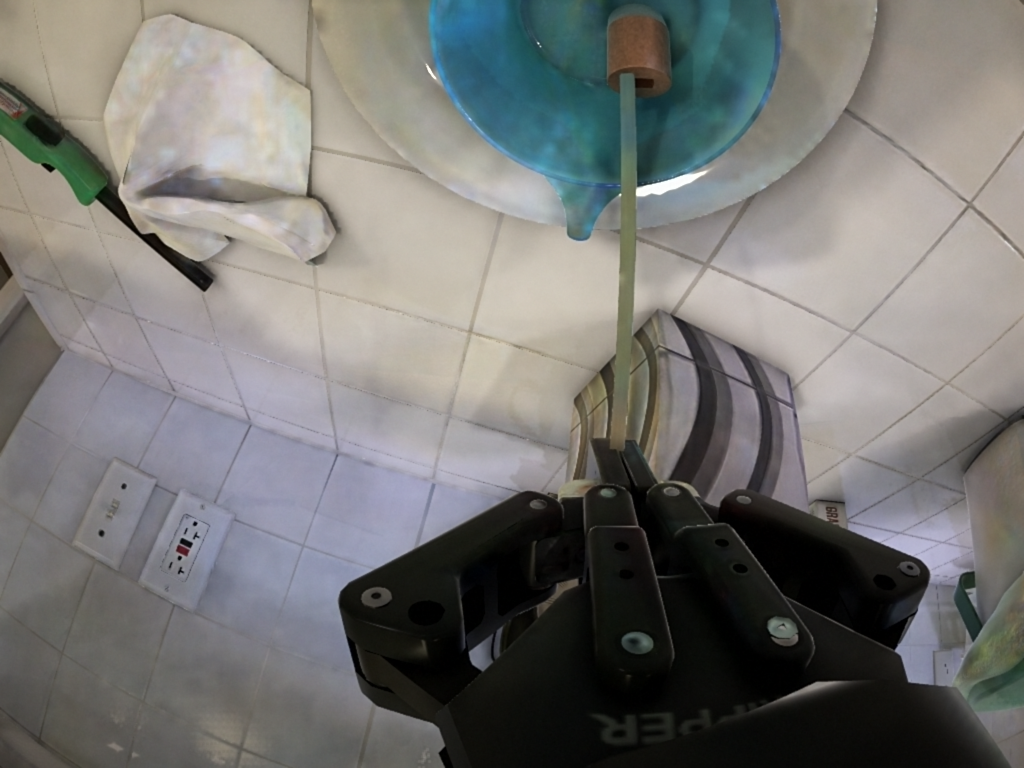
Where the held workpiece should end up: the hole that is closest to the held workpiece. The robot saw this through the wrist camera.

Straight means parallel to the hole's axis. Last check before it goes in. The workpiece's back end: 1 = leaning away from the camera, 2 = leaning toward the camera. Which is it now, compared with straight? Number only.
1
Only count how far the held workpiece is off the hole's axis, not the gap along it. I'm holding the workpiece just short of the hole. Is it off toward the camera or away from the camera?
It's off toward the camera.
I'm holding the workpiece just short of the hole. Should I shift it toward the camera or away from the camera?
I should shift it away from the camera.
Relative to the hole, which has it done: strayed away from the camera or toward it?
toward
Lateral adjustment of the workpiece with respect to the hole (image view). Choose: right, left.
Right
